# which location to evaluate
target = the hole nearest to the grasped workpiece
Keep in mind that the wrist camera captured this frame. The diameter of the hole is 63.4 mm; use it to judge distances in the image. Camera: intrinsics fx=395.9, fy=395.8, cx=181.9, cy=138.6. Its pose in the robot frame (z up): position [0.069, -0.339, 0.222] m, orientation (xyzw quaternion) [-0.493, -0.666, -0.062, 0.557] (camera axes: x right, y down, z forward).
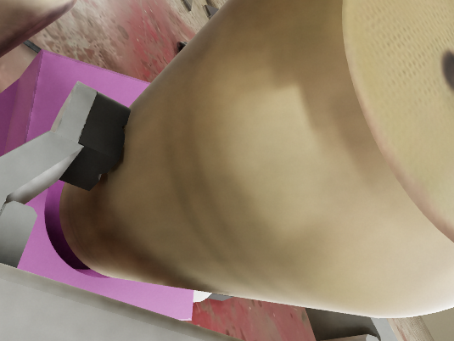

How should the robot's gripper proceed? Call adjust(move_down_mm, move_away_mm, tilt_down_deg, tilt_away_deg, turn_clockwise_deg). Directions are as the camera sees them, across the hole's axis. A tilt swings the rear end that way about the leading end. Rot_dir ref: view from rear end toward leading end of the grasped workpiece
adjust(0.4, 3.7, 8, 4, 0)
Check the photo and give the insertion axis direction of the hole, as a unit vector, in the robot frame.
[-0.52, 0.27, -0.81]
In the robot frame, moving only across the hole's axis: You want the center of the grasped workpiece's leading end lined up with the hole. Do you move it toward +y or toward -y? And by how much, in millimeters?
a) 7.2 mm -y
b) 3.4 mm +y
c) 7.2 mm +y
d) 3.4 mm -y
b
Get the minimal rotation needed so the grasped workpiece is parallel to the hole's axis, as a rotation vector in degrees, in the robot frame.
[-5, 6, 5]
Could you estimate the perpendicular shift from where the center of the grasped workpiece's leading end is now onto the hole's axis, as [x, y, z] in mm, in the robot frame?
[-0.4, 3.4, 1.4]
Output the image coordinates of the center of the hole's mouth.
(112, 208)
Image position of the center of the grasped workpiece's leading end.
(127, 208)
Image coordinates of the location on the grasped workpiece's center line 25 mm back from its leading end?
(151, 199)
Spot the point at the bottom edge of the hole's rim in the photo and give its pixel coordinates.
(108, 278)
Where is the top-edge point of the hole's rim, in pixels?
(116, 143)
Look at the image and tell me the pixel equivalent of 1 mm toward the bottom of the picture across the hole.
2.1
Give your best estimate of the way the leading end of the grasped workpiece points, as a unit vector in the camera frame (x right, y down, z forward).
[-0.48, 0.28, 0.83]
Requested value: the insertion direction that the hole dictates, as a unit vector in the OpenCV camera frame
[-0.54, 0.13, 0.83]
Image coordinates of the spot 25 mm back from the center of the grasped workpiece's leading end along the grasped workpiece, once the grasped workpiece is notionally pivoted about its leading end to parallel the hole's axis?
(155, 209)
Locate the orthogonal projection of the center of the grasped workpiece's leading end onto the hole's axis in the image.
(134, 209)
